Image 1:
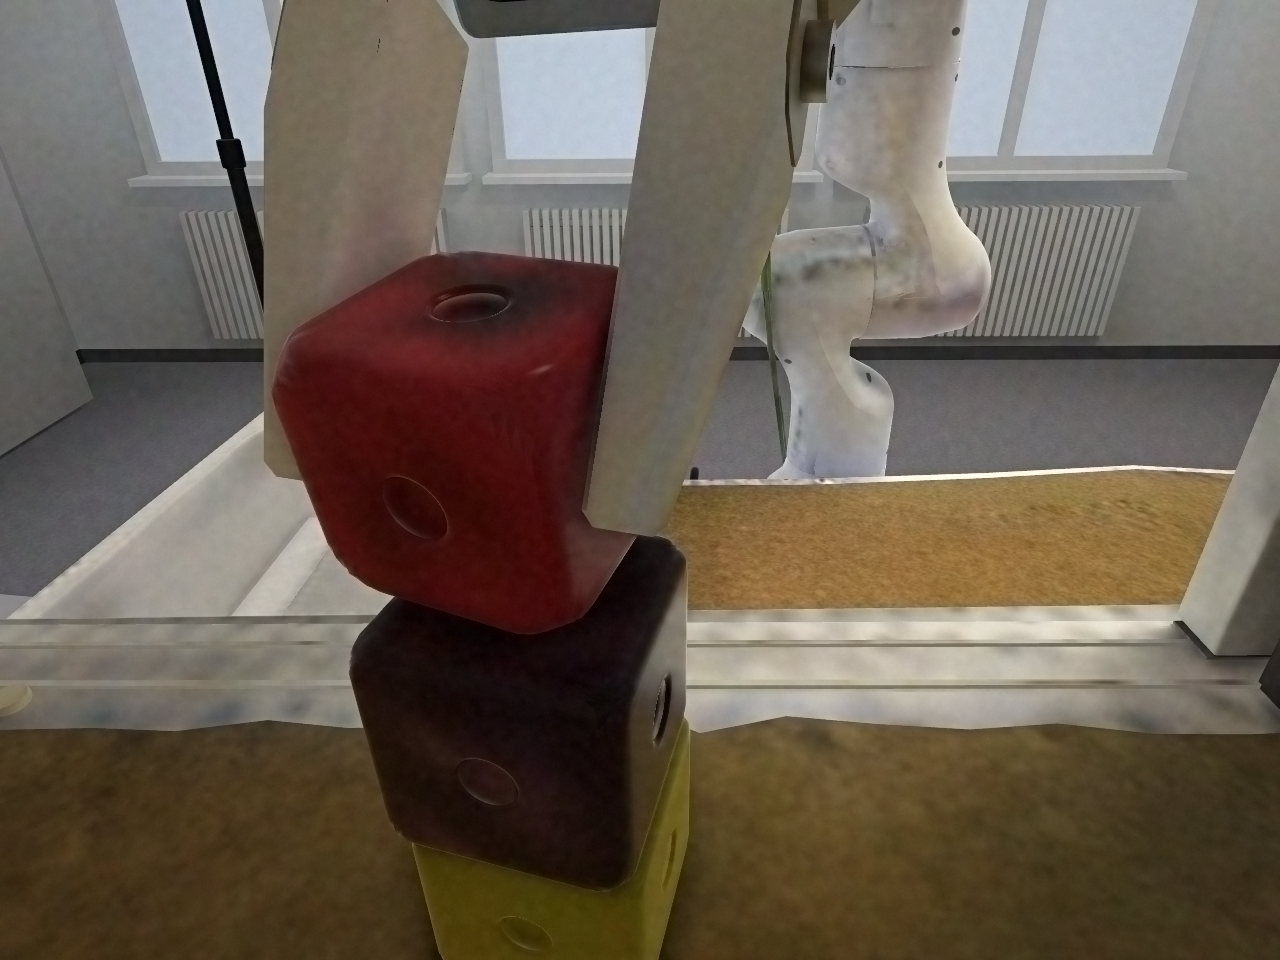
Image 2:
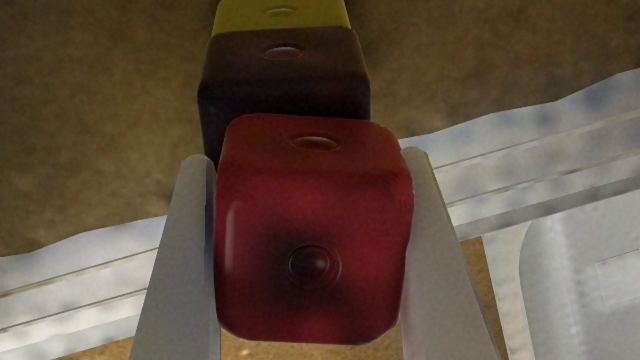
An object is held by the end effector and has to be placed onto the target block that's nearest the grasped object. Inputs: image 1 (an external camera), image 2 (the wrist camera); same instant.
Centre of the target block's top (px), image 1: (531, 583)
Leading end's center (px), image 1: (515, 535)
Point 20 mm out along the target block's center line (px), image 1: (517, 446)
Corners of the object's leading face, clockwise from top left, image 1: (338, 586), (479, 450), (672, 490), (566, 657)
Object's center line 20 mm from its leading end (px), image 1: (489, 406)
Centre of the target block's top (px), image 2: (287, 162)
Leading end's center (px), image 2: (305, 188)
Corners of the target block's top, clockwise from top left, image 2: (197, 92), (366, 83), (368, 224), (216, 233)
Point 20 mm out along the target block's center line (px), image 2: (287, 214)
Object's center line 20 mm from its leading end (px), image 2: (308, 232)
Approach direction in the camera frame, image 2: [-0.04, -0.51, 0.86]
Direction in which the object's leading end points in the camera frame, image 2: [-0.04, -0.39, 0.92]
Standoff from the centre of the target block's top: 4.3 mm
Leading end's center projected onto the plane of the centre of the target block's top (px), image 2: (305, 177)
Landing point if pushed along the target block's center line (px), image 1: (518, 562)
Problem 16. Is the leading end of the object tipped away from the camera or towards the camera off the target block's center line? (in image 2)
Away
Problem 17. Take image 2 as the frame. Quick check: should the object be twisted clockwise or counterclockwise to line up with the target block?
counterclockwise
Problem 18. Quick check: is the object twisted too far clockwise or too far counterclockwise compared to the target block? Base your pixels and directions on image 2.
clockwise
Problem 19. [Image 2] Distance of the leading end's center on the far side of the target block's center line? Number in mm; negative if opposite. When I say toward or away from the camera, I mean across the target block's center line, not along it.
+3.8
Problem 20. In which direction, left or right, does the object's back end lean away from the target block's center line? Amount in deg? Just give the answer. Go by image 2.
0°
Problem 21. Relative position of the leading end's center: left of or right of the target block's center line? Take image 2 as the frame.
Right
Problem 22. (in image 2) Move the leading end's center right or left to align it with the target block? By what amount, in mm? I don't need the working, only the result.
3.7 mm left
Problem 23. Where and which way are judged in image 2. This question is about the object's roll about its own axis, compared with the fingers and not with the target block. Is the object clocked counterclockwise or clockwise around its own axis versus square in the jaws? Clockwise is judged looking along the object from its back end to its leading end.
Clockwise
